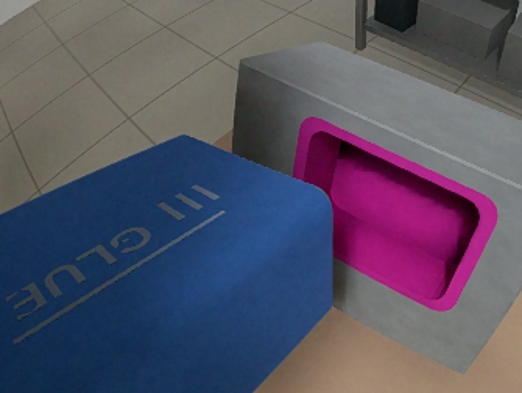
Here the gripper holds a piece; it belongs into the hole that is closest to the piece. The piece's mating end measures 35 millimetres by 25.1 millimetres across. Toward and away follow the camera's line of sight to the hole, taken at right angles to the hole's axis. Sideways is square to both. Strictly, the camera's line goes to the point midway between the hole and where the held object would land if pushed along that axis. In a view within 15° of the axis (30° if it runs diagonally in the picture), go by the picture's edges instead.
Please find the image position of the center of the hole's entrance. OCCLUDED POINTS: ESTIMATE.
(376,220)

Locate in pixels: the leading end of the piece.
(258,215)

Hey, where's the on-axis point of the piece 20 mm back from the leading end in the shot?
(171,274)

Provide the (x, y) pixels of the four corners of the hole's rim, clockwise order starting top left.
(312,124), (486,206), (439,305), (295,227)

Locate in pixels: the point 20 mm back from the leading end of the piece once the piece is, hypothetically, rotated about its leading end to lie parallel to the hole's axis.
(170,273)

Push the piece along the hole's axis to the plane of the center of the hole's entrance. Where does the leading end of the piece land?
(319,174)

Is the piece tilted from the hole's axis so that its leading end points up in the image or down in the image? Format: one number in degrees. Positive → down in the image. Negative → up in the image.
-0.4

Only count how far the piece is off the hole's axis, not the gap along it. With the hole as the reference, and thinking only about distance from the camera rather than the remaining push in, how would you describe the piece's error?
Further from the camera than the target

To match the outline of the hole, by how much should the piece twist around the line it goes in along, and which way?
Clockwise, 9.8°.

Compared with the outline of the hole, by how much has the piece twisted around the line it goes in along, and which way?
Anticlockwise, 9.8°.

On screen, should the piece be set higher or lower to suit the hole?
lower

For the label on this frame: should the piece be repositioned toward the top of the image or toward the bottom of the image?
Bottom
